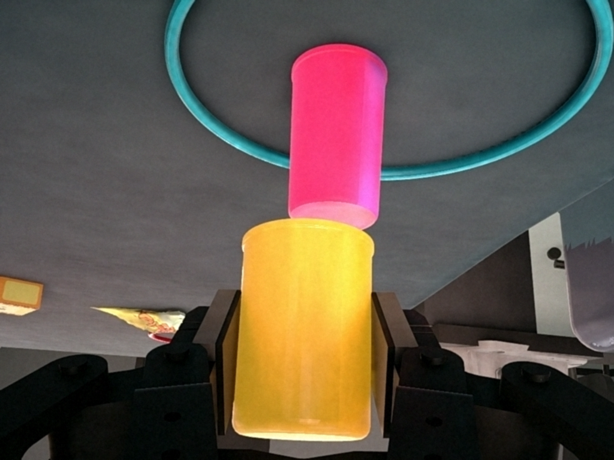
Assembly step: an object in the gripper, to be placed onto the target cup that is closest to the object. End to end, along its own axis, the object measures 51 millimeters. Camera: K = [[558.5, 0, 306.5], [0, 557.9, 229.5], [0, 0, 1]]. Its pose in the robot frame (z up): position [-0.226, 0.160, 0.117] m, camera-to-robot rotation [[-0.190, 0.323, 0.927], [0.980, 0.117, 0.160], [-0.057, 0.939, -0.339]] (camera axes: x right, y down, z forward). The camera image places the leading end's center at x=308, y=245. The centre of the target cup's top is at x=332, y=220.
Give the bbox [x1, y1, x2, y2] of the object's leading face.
[243, 217, 373, 267]

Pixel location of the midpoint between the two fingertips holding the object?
x=305, y=332

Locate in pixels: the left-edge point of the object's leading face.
x=242, y=242

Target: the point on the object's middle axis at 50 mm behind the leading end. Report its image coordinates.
x=301, y=431

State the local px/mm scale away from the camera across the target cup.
1.1

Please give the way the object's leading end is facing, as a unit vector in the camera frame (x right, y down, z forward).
[0.04, -0.92, 0.40]

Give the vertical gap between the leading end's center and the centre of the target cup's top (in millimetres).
13 mm

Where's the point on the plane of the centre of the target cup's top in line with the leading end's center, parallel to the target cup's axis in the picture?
x=310, y=202

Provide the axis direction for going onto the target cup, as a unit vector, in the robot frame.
[0.00, 0.00, -1.00]

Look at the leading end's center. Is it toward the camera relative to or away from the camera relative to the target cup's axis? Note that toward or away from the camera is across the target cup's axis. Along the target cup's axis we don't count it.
Toward

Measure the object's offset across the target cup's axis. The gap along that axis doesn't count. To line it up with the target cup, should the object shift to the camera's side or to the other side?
the other side

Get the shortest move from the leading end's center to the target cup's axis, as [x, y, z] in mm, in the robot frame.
[11.9, 9.5, 0.0]

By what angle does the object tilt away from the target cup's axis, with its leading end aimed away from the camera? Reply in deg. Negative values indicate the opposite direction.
4

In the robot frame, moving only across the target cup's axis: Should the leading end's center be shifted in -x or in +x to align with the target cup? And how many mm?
+x, 12 mm

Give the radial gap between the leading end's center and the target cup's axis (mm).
15 mm
